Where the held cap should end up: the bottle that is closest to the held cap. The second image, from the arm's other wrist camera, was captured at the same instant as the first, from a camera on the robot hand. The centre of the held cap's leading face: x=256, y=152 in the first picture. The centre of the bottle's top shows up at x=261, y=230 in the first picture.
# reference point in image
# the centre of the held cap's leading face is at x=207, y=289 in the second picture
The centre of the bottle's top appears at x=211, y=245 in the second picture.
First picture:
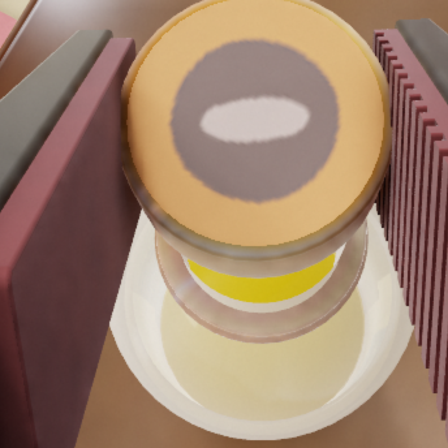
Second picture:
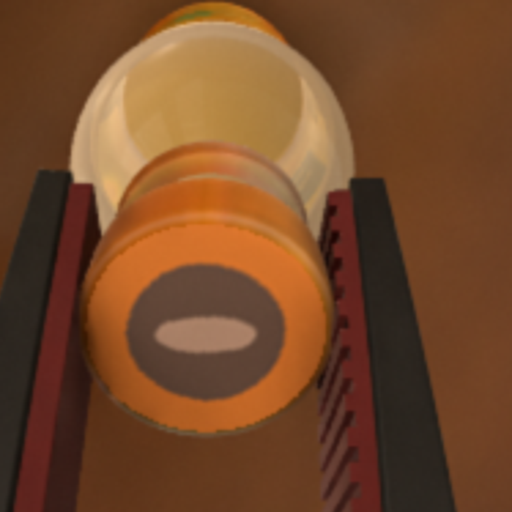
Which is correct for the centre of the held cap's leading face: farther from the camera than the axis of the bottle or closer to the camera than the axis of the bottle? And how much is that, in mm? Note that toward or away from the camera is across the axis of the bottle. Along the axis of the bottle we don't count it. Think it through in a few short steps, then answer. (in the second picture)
Leading end at x=207, y=289, bottle at x=211, y=245
Gap along the axis ≈ 28.8 mm
Pushed straight on, it lands at x=209, y=222
Its miss has a component of 23.0 px closer to the camera
Scale that way ≈ 5.4 px/mm
Offset = 23.0 / 5.4 = 4.3 mm
Final answer: 4.3 mm closer

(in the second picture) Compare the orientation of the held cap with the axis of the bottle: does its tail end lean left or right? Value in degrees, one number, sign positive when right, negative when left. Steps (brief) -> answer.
Leading end at x=207, y=289
10 mm back along its center line: x=206, y=321
If it were straight, that would be at x=207, y=320
The difference has a component of 0.9 px left
At about 8.03 px/mm, that's 0.9 / 8.03 = 0.1 mm
Its tail end leans asin(0.1 / 10) = 1° that way, so its leading end points right
Final answer: -1
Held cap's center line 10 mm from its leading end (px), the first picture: x=255, y=129
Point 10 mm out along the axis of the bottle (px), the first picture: x=261, y=216
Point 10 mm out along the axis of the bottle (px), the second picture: x=210, y=267
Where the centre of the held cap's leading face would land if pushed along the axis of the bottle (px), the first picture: x=257, y=203
